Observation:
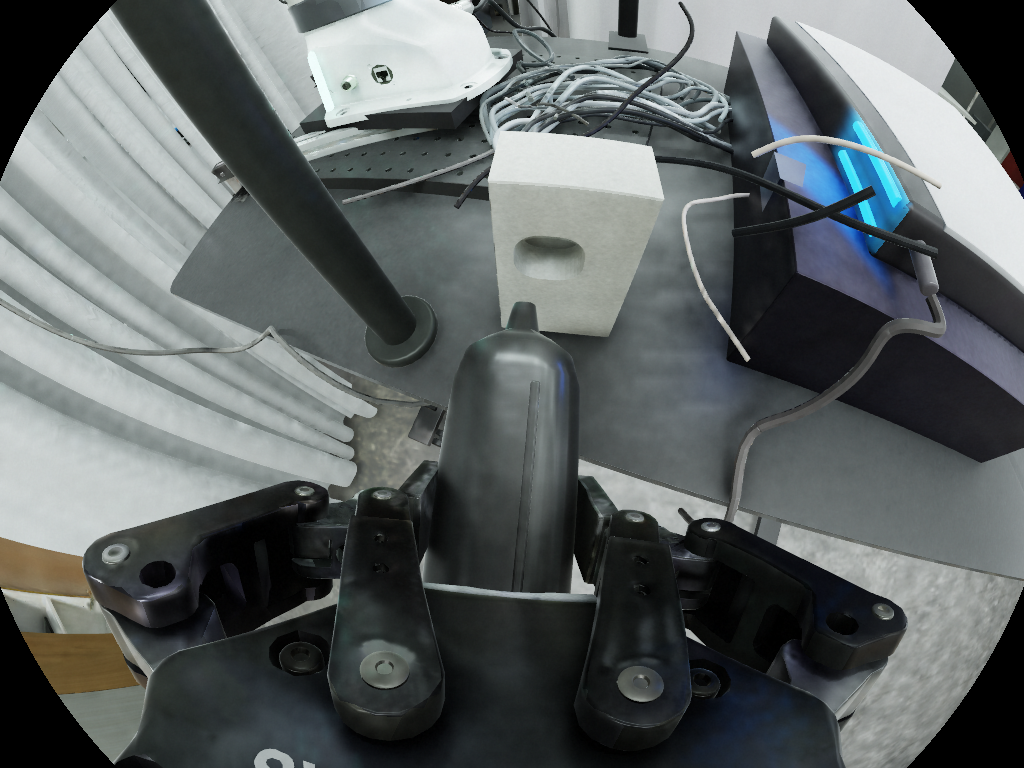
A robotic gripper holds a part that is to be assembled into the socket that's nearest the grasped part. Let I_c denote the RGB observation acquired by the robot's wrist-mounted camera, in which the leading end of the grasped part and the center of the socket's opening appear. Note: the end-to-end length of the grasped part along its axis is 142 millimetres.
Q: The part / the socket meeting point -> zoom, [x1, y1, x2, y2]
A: [340, 180, 750, 590]
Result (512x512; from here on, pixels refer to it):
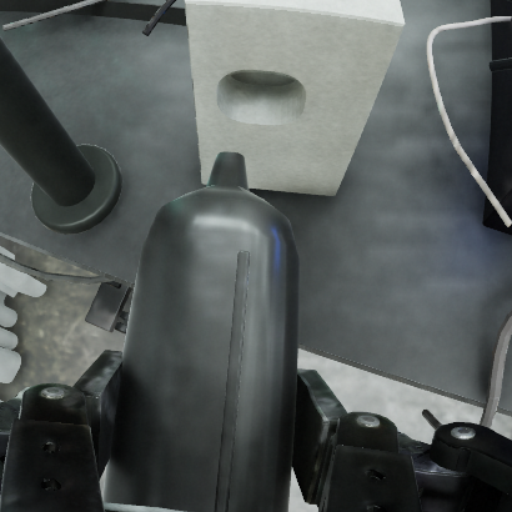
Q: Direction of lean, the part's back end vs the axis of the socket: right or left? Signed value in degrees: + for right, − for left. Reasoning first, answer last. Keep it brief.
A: Leading end at [230, 159]
50 mm back along its center line: [216, 306]
If it were straight, that would be at [213, 308]
The difference has a component of 2.6 px right
At about 3.5 px/mm, that's 2.6 / 3.5 = 0.7 mm
Its back end leans asin(0.7 / 50) = 1° that way, so its leading end points left
Final answer: 1
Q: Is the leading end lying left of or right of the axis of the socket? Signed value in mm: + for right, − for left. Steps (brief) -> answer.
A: Leading end at [230, 159], socket at [260, 99]
Gap along the axis ≈ 29.0 mm
Pushed straight in, it lands at [237, 92]
Its miss has a component of 23.5 px left
Scale that way ≈ 2.77 px/mm
Offset = 23.5 / 2.77 = 8.5 mm
Final answer: -8.5
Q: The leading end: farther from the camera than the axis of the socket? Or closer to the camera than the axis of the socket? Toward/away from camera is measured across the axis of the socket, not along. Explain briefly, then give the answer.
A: Leading end at [230, 159], socket at [260, 99]
Gap along the axis ≈ 29.0 mm
Pushed straight in, it lands at [237, 92]
Its miss has a component of 4.3 px closer to the camera
Scale that way ≈ 1.75 px/mm
Offset = 4.3 / 1.75 = 2.5 mm
Final answer: Closer
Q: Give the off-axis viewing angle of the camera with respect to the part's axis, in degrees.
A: 55 degrees
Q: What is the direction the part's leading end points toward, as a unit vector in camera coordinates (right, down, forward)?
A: [0.09, -0.91, 0.39]
